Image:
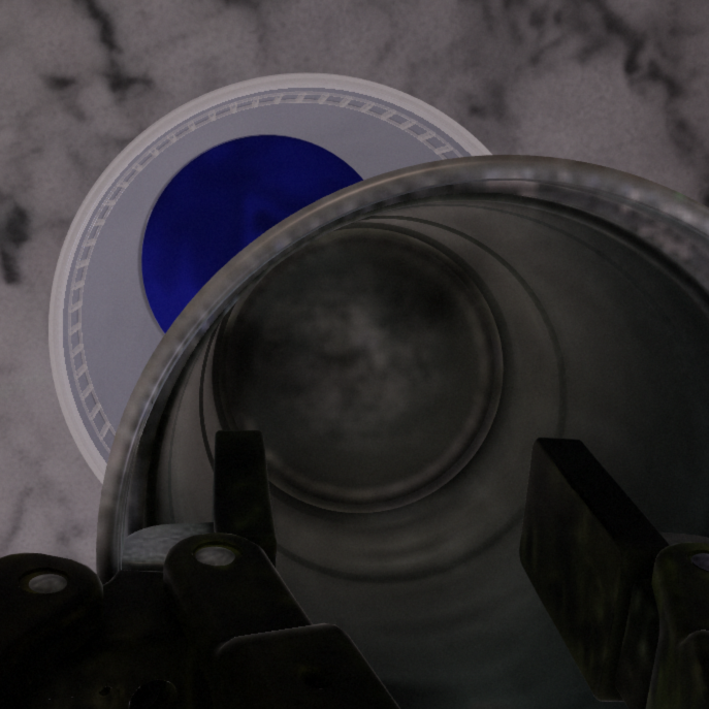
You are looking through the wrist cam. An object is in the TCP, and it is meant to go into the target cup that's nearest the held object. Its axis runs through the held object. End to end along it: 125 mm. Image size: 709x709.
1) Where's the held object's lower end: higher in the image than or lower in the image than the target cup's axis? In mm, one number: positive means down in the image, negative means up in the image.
7.7
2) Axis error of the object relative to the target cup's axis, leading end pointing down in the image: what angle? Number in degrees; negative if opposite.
1
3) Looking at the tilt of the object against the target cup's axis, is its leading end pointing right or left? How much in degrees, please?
Right, 1°
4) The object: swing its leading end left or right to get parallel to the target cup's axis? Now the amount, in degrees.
Left, 1°
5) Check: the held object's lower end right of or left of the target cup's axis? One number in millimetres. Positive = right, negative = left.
12.4
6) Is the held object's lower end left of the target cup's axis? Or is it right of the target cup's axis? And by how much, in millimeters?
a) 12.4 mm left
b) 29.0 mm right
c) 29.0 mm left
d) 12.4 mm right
d
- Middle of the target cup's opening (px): (305, 336)
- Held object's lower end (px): (360, 370)
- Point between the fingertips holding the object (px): (388, 489)
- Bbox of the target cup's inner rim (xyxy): [62, 87, 546, 566]
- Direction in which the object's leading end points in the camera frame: [-0.03, -0.18, 0.98]
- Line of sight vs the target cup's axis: 13°
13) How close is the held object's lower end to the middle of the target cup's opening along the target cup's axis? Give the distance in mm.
Unclear from nearly end-on: roughly 0 to 20 mm. A look from the side would help.
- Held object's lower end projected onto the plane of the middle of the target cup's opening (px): (359, 369)
